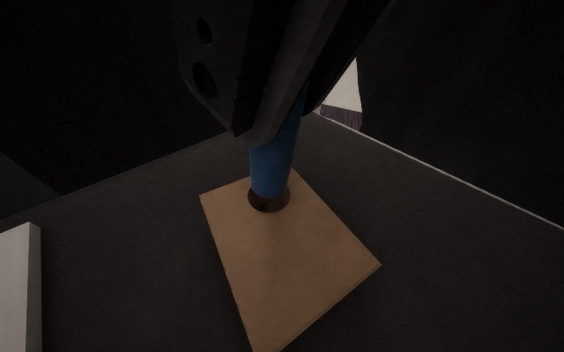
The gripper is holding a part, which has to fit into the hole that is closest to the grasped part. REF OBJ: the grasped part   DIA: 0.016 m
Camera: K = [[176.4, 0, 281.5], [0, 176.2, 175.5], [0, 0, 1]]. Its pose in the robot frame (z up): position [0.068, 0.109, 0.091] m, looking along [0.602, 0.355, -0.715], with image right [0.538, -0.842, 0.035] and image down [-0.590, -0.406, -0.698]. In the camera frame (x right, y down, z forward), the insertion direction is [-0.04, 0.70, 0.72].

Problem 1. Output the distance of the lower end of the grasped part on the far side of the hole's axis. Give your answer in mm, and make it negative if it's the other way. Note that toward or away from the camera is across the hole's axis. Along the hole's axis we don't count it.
-0.2

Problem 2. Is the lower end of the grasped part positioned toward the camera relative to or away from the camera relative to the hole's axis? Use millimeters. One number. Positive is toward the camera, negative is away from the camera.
0.2

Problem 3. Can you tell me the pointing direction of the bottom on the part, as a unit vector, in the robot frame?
[0.00, 0.09, -1.00]

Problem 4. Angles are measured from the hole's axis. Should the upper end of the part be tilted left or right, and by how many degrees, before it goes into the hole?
Left, 4 degrees

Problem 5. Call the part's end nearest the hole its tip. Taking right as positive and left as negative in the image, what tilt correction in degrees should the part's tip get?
4°

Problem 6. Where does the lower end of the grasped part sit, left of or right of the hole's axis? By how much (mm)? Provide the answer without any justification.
0.0 mm

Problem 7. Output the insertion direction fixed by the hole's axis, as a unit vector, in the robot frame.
[0.00, 0.00, -1.00]

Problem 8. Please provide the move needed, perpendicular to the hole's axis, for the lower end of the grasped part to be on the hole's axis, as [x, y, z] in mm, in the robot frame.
[0.1, 0.1, 0.0]
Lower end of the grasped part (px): (268, 184)
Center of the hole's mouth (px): (269, 194)
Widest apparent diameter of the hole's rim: 43 px
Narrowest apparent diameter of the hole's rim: 34 px
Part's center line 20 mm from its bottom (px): (272, 148)
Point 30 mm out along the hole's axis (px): (267, 141)
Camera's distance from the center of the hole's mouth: 8.4 cm
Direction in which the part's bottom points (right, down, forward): [-0.11, 0.66, 0.74]
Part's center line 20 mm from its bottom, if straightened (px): (268, 147)
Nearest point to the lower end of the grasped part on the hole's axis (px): (269, 183)
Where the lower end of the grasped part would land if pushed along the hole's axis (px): (269, 194)
